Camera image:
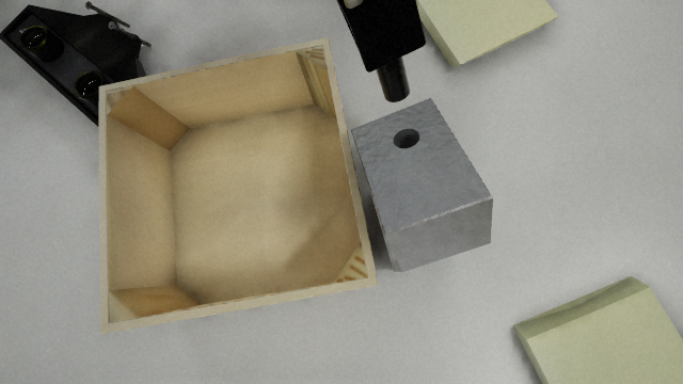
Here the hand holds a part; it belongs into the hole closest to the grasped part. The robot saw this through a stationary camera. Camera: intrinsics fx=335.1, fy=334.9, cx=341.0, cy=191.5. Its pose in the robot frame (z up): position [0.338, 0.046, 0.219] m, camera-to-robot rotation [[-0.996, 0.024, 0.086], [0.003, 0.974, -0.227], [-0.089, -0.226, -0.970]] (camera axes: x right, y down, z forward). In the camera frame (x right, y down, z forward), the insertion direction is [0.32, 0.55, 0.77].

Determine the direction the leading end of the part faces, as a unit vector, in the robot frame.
[-0.26, 0.37, -0.89]

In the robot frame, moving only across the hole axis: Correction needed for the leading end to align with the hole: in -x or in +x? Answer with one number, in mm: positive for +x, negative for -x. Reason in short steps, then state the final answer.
Move right ≈ -0.8 mm, along [-0.97, -0.17, 0.18]
Move away from the camera ≈ -9.9 mm, along [0.09, -0.92, -0.39]
x: -0.8 × -0.97 + -9.9 × 0.09 = -0.1 mm
So: -0.1

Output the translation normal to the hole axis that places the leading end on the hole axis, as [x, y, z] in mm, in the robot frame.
[-0.1, 9.2, 3.7]

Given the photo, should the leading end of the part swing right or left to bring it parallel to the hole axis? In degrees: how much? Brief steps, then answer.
Leading end at [397, 93]
10 mm back along its center line: [391, 73]
If it were straight, that would be at [392, 73]
The difference has a component of 0.8 px left
At about 2.68 px/mm, that's 0.8 / 2.68 = 0.3 mm
Its rear end leans asin(0.3 / 10) = 2° that way, so its leading end points right
So: Left, 2°

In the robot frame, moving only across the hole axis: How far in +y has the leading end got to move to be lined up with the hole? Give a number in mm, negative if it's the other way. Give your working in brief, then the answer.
Move right ≈ -0.8 mm, along [-0.97, -0.17, 0.18]
Move away from the camera ≈ -9.9 mm, along [0.09, -0.92, -0.39]
y: -0.8 × -0.17 + -9.9 × -0.92 = 9.2 mm
So: +9.2

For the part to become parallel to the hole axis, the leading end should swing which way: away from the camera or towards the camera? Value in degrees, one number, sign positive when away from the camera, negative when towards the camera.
0

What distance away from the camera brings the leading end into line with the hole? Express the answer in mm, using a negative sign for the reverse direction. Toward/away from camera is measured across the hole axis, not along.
-9.9

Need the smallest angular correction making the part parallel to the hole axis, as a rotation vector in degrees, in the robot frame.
[0, -2, -1]
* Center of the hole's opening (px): [406, 138]
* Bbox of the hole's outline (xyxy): [393, 128, 419, 148]
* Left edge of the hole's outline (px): [393, 141]
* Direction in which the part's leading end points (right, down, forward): [0.34, 0.55, 0.76]
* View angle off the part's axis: 52°
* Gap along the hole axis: 16.4 mm
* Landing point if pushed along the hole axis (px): [404, 122]
